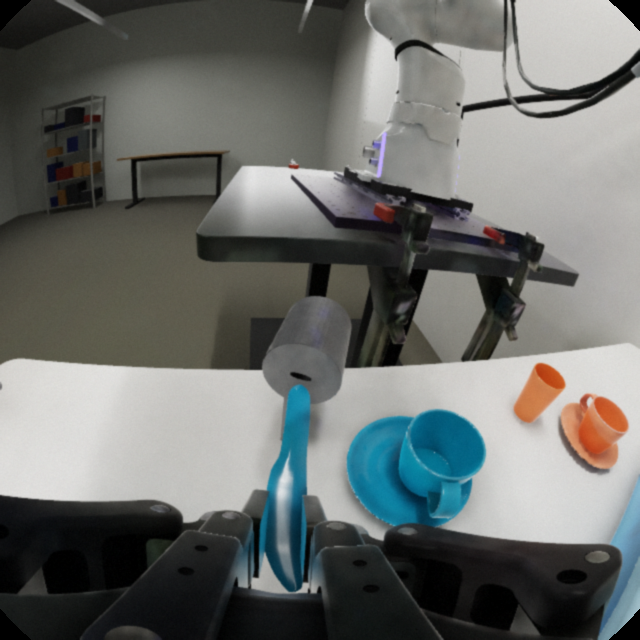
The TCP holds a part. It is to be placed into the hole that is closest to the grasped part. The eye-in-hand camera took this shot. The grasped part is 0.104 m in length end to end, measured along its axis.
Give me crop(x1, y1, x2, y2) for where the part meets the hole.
crop(240, 320, 370, 450)
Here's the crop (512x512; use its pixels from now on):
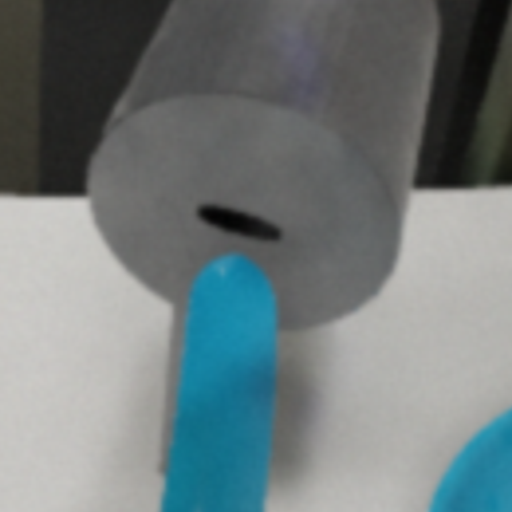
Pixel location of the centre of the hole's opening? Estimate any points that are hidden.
(239, 223)
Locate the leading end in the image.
(236, 259)
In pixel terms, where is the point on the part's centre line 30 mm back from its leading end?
(219, 434)
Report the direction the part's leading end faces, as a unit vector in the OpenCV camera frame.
[0.02, -0.54, 0.84]
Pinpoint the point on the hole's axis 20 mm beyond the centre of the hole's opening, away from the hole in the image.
(205, 320)
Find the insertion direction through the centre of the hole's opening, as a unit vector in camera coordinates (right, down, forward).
[0.18, -0.52, 0.84]
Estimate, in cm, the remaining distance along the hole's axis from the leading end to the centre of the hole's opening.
1.12 cm
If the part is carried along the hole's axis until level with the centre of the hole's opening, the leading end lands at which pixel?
(254, 206)
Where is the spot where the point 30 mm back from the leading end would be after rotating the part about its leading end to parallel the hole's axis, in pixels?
(179, 427)
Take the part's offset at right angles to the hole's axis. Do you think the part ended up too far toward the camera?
Yes
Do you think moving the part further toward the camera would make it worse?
Yes
